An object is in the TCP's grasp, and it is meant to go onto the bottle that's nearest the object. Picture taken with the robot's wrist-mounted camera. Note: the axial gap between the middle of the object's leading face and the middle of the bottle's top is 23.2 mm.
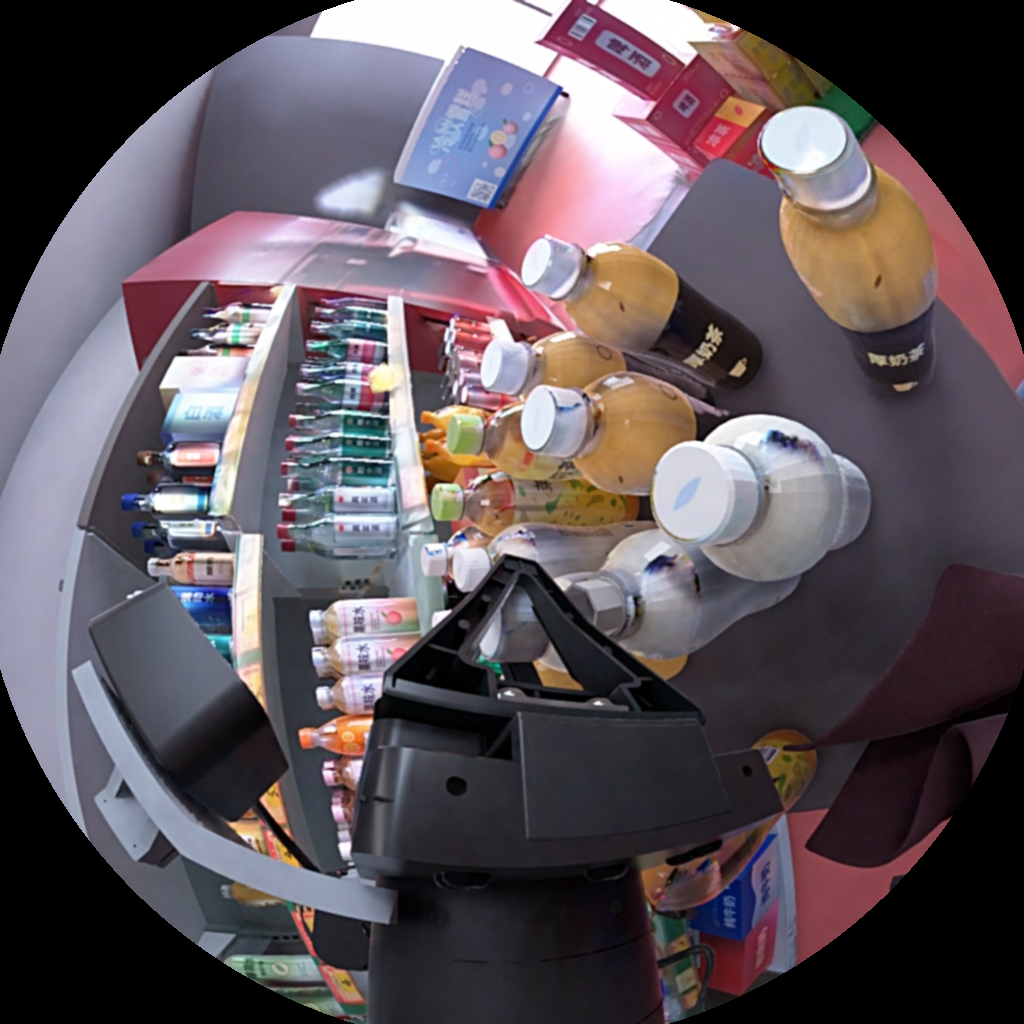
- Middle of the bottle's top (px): (576, 612)
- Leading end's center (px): (534, 619)
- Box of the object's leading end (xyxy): [518, 578, 554, 661]
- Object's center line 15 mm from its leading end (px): (496, 619)
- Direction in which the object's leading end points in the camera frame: [0.93, 0.12, 0.36]
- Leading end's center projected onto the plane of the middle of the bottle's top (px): (582, 611)
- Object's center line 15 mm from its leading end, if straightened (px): (498, 625)
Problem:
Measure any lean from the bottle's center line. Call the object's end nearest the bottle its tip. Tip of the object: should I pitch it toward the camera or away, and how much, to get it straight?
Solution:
Away, 6°
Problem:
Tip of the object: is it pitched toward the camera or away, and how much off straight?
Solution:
Toward, 6°
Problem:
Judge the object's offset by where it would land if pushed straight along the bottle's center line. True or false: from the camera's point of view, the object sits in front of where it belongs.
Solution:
True
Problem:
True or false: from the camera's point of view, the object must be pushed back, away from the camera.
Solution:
True
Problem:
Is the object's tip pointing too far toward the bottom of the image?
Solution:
Yes
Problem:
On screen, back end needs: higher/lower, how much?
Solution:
Lower, 9°
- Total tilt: 11°
